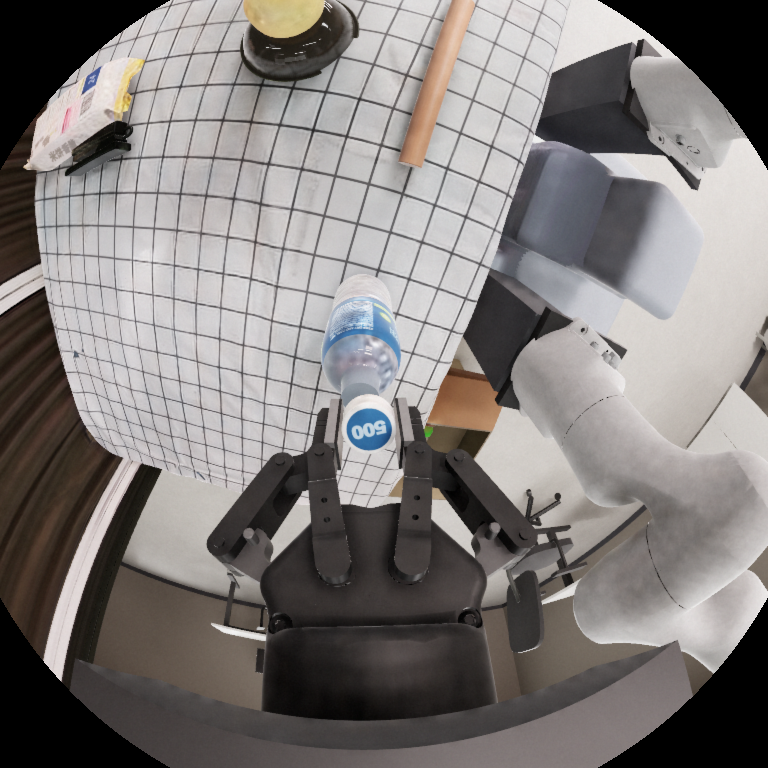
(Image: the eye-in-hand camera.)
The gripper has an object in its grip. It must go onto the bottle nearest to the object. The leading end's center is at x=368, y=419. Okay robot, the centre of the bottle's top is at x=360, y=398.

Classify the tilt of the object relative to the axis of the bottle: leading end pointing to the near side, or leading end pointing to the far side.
far side
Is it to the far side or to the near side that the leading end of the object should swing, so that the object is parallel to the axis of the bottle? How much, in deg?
23 degrees to the near side
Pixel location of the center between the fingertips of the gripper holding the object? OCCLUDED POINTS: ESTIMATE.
x=368, y=416
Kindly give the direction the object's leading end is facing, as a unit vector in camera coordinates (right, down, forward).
[-0.06, -0.22, 0.97]
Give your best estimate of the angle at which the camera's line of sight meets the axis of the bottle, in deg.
38
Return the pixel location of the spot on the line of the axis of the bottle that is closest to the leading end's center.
x=359, y=419
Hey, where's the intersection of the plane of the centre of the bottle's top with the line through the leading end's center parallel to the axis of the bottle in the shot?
x=368, y=398
